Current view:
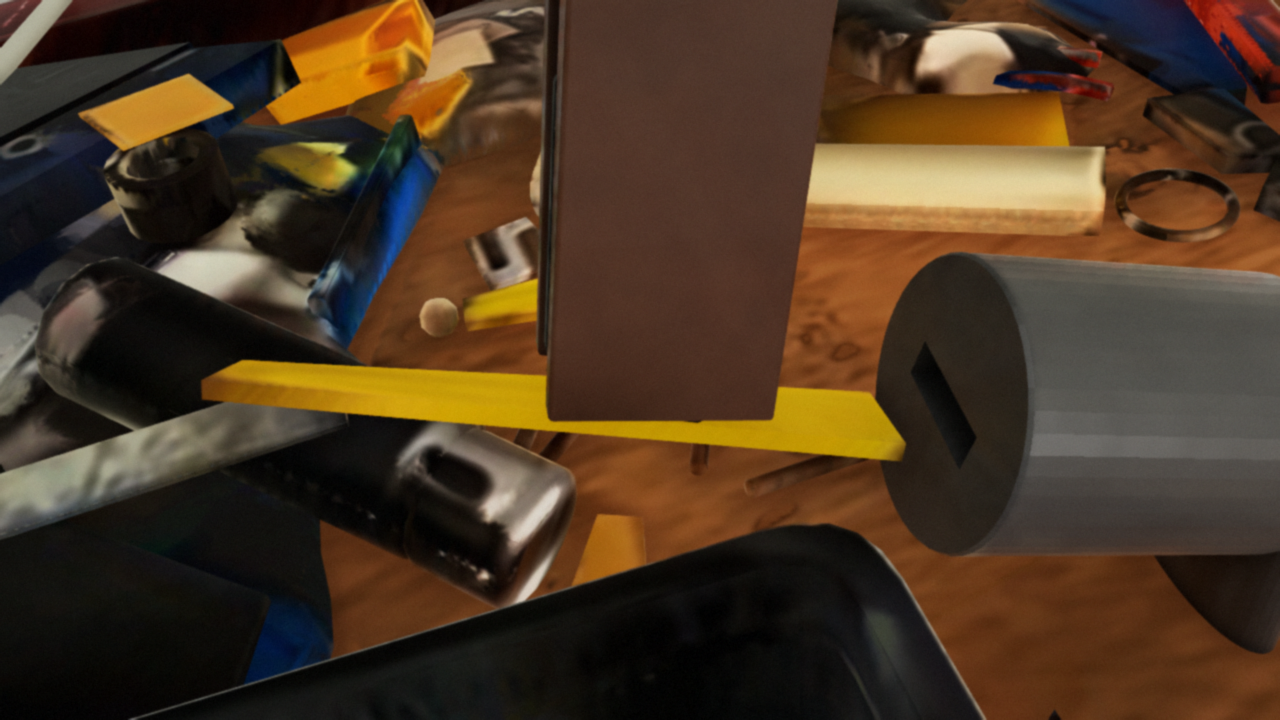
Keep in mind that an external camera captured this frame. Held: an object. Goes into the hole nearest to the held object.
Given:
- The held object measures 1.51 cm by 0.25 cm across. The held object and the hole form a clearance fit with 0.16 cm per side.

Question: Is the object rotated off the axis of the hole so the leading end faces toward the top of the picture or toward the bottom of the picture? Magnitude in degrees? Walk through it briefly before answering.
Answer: Leading end at (885, 425)
50 mm back along its center line: (501, 398)
If it were straight, that would be at (503, 415)
The difference has a component of 17.0 px toward the top of the picture
At about 8.21 px/mm, that's 17.0 / 8.21 = 2.1 mm
Its rear end leans asin(2.1 / 50) = 2° that way, so its leading end points toward the bottom of the picture
Answer: Down, 2°
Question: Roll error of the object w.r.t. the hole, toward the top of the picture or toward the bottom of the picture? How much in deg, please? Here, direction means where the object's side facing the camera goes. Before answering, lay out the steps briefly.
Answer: Across its leading end, its midline runs from (883, 433) to (887, 416)
Matched to the hole, that would run from (882, 431) to (888, 418)
So it's rolled about 18° toward the top of the picture
Answer: Up, 18°
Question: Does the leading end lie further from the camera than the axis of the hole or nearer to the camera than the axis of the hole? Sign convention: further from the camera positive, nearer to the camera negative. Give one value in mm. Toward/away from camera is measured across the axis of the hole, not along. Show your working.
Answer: Leading end at (885, 425), hole at (941, 403)
Gap along the axis ≈ 7.3 mm
Pushed straight in, it lands at (935, 426)
Its miss has a component of 5.4 px further from the camera
Scale that way ≈ 3.83 px/mm
Offset = 5.4 / 3.83 = 1.4 mm
Answer: +1.4
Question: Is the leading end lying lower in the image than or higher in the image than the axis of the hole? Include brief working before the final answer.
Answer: Leading end at (885, 425), hole at (941, 403)
Gap along the axis ≈ 7.3 mm
Pushed straight in, it lands at (935, 426)
Its miss has a component of 23.3 px toward the bottom of the picture
Scale that way ≈ 7.58 px/mm
Offset = 23.3 / 7.58 = 3.1 mm
Answer: Lower
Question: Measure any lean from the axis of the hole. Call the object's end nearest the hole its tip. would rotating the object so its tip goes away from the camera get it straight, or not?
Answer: yes
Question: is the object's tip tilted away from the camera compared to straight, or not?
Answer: no
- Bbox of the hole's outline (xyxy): [910, 340, 976, 469]
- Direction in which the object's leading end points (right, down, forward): [0.98, 0.08, 0.16]
